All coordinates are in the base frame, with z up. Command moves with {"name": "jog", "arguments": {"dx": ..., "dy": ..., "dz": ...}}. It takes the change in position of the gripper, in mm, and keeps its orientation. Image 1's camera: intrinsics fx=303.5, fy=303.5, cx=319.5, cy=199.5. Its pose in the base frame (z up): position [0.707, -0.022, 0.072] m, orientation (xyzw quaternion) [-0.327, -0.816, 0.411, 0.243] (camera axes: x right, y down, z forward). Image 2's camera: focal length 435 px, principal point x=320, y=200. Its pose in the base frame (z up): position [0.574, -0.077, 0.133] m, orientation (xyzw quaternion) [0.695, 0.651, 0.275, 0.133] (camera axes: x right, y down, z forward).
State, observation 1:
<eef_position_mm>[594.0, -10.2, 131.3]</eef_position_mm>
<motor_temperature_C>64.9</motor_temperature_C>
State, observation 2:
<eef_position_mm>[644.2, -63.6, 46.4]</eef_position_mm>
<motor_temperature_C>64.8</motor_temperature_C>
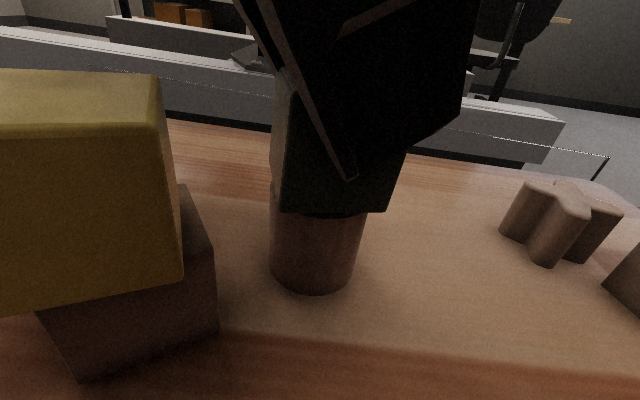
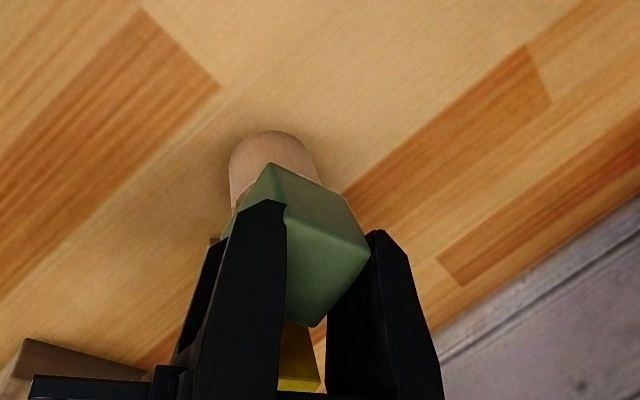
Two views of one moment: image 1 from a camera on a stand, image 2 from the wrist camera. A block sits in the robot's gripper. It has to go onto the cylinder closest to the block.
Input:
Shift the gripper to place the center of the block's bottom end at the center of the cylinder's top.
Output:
{"name": "jog", "arguments": {"dx": 0.3, "dy": -0.3, "dz": -1.2}}

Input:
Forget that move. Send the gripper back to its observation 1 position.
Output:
{"name": "jog", "arguments": {"dx": -50.2, "dy": 53.4, "dz": 84.9}}

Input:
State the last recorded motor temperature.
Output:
64.8 C
